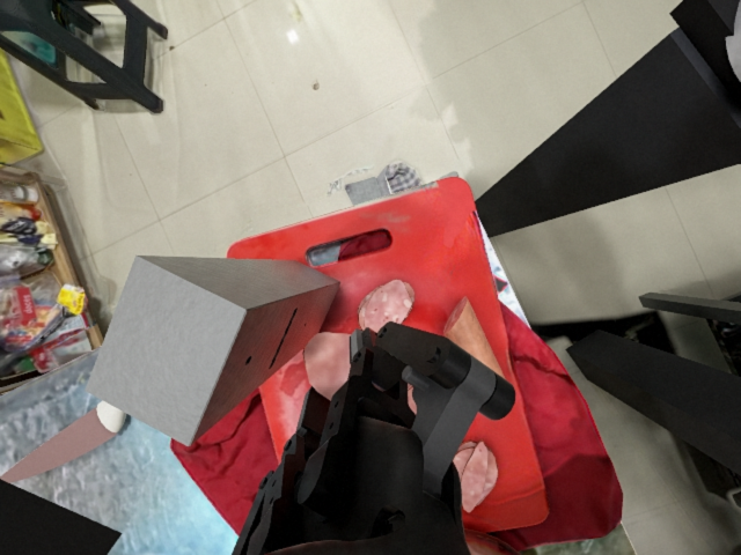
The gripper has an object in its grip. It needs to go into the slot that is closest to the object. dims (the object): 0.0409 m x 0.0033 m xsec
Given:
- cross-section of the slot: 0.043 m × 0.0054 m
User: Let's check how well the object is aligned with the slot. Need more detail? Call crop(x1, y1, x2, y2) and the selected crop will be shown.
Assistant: crop(240, 270, 370, 400)
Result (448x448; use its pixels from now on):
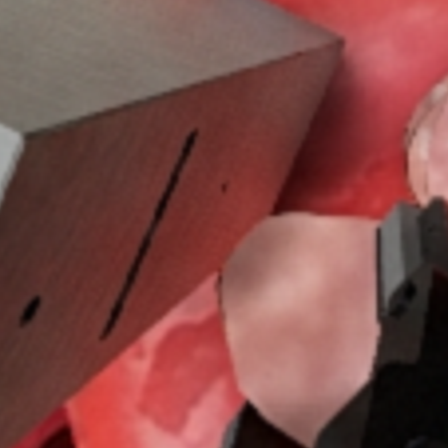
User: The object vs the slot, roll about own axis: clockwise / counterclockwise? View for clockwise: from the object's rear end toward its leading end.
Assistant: Clockwise
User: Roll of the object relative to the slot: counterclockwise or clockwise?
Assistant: Clockwise
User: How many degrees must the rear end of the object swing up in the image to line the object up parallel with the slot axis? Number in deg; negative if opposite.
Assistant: 10
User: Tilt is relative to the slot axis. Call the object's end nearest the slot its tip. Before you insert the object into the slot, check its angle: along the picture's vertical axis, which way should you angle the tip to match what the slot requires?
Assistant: Down
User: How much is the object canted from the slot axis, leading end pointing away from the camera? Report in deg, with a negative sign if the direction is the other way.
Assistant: 1
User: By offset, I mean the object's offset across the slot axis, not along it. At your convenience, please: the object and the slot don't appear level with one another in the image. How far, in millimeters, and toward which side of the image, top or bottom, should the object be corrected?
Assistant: Toward the bottom, 5.1 mm
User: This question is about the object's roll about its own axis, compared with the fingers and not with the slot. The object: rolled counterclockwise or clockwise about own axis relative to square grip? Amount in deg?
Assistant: Clockwise, 18°
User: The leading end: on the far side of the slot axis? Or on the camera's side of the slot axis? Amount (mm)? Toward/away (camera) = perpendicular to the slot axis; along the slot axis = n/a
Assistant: Hard to tell from this view: somewhere between 6.0 mm to the camera's side and 7.0 mm to the far side. A closer look or another angle would help.
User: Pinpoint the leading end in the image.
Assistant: [235, 246]
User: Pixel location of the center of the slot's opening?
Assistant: [149, 235]
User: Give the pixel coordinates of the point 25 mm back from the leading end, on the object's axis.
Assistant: [343, 328]
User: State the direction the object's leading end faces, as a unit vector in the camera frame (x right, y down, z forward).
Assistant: [-0.82, -0.56, 0.15]
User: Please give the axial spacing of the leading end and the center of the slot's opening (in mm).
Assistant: 15.1 mm
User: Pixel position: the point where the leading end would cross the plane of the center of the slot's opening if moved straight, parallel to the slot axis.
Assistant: [163, 210]
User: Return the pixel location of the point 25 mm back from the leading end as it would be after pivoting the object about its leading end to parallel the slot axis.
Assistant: [356, 306]
